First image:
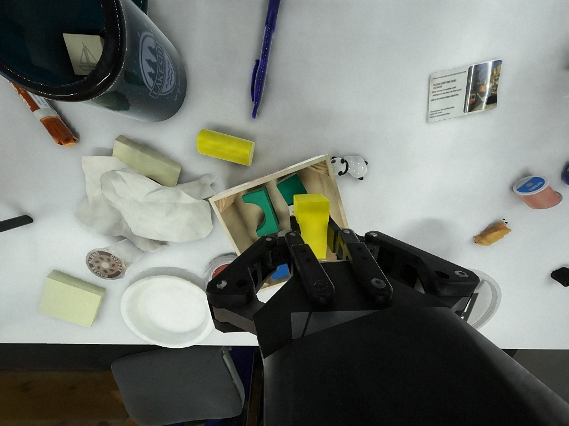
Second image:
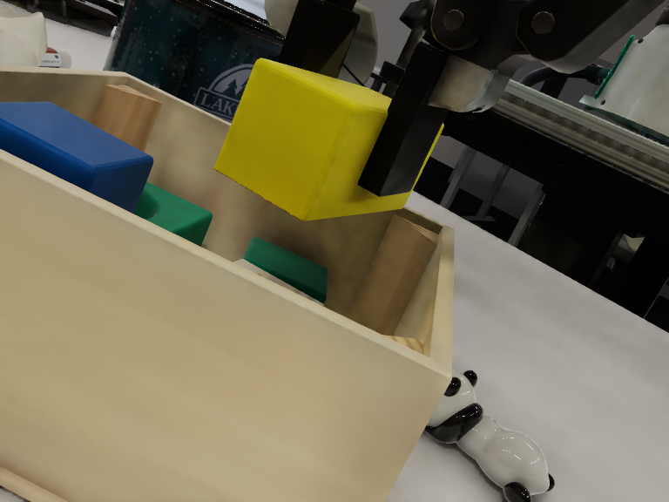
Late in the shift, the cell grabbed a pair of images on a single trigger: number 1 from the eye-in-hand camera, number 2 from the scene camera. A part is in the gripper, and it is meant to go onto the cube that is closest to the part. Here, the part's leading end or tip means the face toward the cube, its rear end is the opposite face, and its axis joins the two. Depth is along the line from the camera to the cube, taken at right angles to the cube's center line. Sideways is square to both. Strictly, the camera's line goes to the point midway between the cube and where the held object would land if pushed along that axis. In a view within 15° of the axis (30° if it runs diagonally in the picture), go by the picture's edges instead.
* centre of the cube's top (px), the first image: (301, 214)
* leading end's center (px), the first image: (307, 220)
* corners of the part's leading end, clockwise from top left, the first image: (293, 194), (321, 193), (318, 244), (293, 245)
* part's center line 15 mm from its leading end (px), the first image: (309, 226)
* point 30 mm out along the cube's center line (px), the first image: (305, 223)
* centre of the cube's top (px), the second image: (263, 291)
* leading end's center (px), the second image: (318, 191)
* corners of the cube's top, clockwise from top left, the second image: (190, 275), (242, 256), (328, 305), (289, 332)
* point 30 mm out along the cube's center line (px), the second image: (305, 195)
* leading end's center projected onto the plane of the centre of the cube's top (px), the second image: (273, 292)
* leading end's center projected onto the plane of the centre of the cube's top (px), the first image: (302, 212)
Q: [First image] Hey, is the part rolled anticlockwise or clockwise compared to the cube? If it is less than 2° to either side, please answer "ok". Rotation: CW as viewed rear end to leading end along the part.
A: clockwise
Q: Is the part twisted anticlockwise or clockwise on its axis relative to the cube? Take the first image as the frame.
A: clockwise
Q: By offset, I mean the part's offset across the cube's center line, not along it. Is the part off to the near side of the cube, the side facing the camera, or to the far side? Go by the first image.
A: near
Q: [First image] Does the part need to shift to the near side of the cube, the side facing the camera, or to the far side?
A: far
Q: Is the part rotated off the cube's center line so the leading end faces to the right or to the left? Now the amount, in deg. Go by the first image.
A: right, 1°
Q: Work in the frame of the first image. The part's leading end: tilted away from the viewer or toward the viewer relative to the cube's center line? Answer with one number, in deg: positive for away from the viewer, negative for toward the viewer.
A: -2
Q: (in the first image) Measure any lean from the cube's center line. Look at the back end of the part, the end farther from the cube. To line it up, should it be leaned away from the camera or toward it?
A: Toward it
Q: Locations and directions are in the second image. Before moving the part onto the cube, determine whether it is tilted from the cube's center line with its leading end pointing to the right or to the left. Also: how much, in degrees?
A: right, 1°
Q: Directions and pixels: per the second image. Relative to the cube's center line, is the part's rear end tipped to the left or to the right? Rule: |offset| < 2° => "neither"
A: neither
